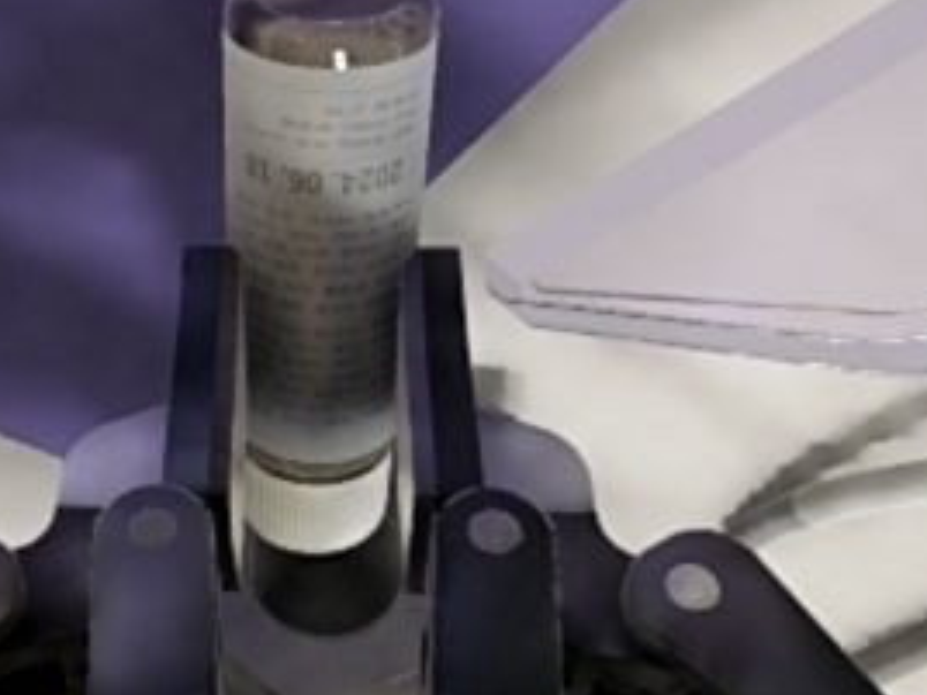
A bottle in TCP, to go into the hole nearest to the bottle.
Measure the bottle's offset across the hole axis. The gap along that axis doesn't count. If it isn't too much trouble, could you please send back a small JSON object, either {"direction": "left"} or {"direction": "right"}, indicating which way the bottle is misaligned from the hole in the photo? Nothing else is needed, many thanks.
{"direction": "left"}
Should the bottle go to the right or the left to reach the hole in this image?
The right
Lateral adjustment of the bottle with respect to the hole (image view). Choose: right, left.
Right
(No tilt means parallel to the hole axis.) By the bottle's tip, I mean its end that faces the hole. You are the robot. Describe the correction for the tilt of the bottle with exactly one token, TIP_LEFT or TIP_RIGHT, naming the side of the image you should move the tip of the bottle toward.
TIP_RIGHT
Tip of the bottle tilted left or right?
Left
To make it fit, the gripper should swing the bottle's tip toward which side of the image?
Right
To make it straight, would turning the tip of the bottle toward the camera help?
No
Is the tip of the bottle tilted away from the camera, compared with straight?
No
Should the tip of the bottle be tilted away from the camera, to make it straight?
Yes
